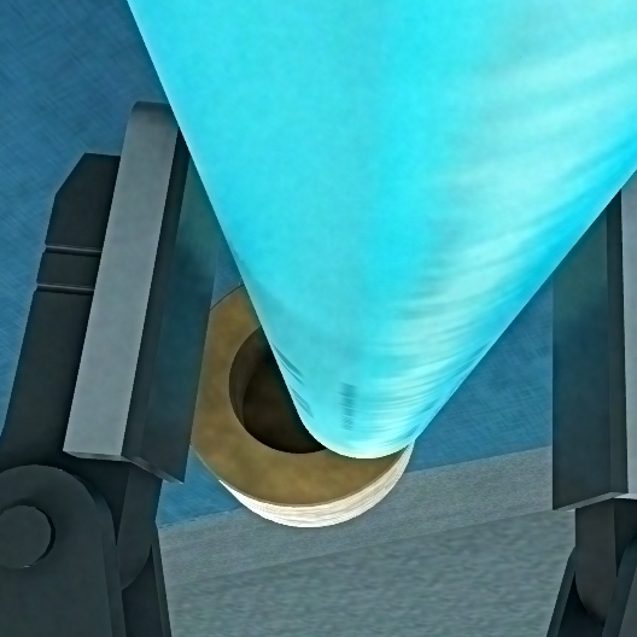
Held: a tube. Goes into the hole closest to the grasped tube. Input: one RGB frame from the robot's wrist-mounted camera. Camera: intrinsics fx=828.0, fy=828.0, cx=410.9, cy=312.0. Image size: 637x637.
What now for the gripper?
Swing the tube's tail end 6 degrees farther from the camera, pivoting on its leading end. Shift the tube 18.3 mm left and 7.7 mm farther from the camera. Then guide it straight in.

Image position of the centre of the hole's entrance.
[302, 380]

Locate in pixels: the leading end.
[365, 386]

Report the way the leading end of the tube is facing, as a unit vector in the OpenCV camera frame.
[-0.08, 0.25, 0.97]

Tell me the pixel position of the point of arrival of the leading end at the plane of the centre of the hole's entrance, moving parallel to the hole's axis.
[365, 396]

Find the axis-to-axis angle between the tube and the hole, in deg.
6 degrees
